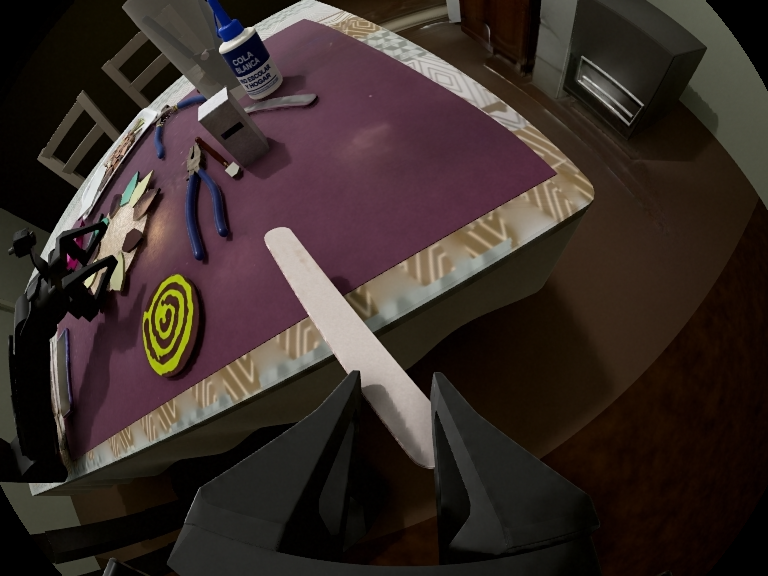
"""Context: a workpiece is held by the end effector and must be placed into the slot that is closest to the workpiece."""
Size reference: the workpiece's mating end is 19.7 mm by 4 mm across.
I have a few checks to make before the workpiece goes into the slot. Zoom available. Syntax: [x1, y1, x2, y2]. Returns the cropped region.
[110, 50, 390, 330]
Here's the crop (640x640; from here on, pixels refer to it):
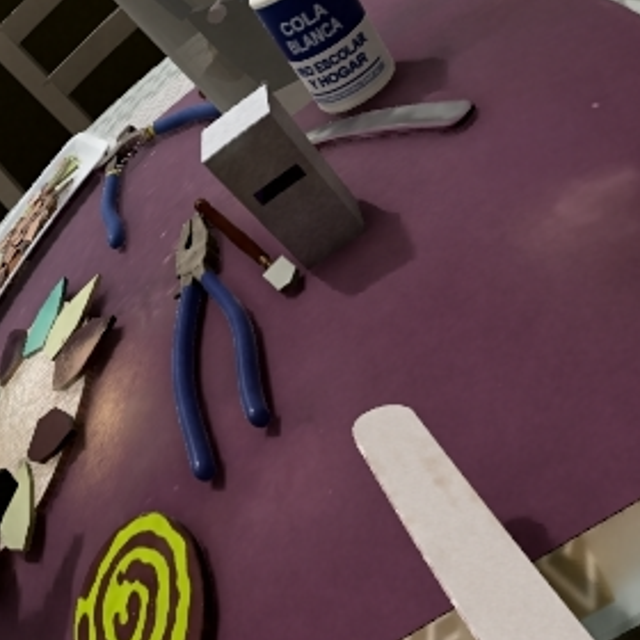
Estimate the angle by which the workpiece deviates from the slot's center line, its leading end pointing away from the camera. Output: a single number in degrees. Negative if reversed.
20
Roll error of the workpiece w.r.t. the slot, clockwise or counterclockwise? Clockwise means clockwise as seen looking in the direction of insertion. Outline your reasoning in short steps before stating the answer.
Across its leading end, its midline runs from x=359, y=419 to x=391, y=407
Matched to the slot, that would run from x=363, y=425 to x=388, y=401
So it's rolled about 27° clockwise
So: clockwise
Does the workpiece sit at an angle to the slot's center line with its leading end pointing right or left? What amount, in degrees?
left, 7°
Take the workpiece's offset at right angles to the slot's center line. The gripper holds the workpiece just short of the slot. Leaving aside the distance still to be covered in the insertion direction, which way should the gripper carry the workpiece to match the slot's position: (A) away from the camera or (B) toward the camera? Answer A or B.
A
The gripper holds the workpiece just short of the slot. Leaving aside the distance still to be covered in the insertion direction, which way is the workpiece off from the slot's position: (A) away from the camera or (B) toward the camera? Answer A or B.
B
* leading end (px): x=375, y=413
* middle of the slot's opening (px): x=279, y=184
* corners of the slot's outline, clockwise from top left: x=254, y=194, x=295, y=164, x=304, y=175, x=264, y=204
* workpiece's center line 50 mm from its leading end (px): x=433, y=500
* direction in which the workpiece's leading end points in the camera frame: [-0.56, -0.58, 0.59]
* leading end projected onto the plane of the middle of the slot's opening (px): x=306, y=166
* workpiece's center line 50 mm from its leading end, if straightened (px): x=422, y=549
